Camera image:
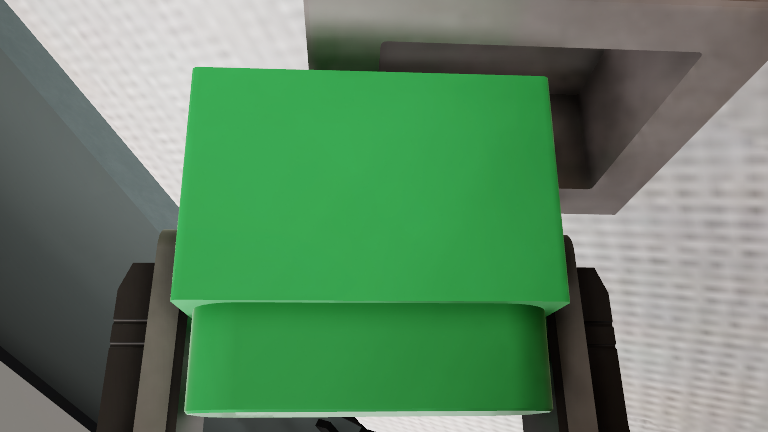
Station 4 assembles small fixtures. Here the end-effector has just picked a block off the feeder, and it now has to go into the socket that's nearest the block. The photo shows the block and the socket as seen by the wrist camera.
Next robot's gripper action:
Tilt the block's back end 4° towards the camera, pivoting on its leading end. Shift the block 31.8 mm right and 12.0 mm away from the camera. Then guide it straight in.

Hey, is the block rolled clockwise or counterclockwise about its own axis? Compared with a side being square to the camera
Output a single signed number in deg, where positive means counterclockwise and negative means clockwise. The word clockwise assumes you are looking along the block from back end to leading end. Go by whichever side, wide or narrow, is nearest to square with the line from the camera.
-2

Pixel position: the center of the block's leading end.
[366, 146]

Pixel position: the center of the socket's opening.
[507, 129]

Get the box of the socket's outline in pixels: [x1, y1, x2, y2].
[368, 41, 704, 189]

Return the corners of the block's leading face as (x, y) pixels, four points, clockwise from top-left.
[190, 66], [549, 76], [478, 197], [241, 194]

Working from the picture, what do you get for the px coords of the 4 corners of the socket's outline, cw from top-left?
[381, 41], [704, 52], [591, 189], [368, 184]

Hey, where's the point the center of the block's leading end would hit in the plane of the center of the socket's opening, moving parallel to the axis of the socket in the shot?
[366, 110]

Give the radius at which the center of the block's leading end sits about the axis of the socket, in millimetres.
34.0 mm
